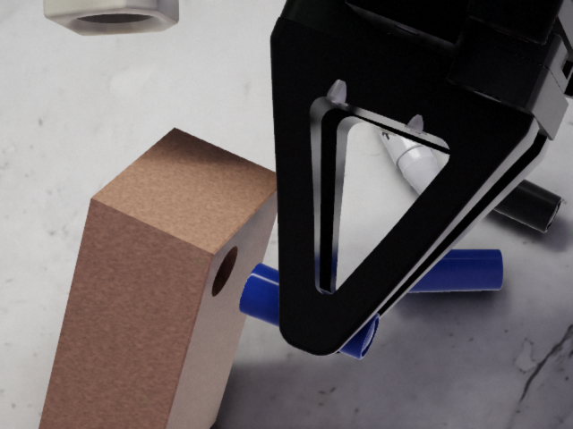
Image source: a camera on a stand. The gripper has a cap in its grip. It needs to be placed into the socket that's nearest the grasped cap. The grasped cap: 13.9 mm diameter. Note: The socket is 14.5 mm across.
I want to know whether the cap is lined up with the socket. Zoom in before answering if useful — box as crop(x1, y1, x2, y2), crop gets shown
crop(150, 169, 410, 429)
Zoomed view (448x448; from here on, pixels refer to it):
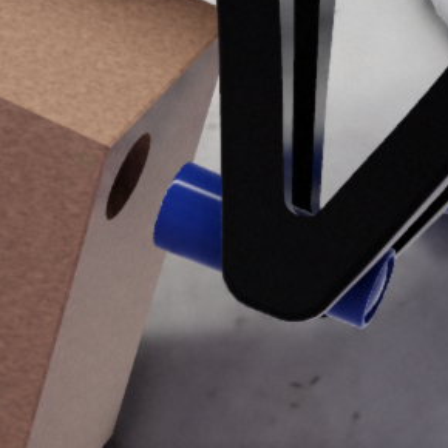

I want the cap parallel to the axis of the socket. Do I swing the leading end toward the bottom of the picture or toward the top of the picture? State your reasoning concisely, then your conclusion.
Leading end at [173, 204]
30 mm back along its center line: [354, 279]
If it were straight, that would be at [352, 286]
The difference has a component of 7.5 px toward the top of the picture
At about 6.72 px/mm, that's 7.5 / 6.72 = 1.1 mm
Its back end leans asin(1.1 / 30) = 2° that way, so its leading end points toward the bottom of the picture
Answer: Up

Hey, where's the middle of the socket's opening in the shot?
[128, 176]

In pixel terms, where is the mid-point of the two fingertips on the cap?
[282, 294]

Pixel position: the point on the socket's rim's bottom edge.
[108, 219]

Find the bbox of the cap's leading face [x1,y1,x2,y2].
[152, 161, 193, 246]

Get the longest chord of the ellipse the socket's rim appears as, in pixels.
95 px

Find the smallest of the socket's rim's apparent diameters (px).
22 px

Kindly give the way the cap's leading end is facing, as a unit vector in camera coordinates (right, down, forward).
[-0.90, -0.36, 0.24]

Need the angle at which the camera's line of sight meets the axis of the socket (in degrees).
77°

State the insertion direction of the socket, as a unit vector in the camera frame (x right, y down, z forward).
[-0.89, -0.40, 0.21]

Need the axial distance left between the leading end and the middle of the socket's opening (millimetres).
8.5 mm

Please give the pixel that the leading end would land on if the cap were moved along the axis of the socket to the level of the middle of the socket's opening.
[123, 181]
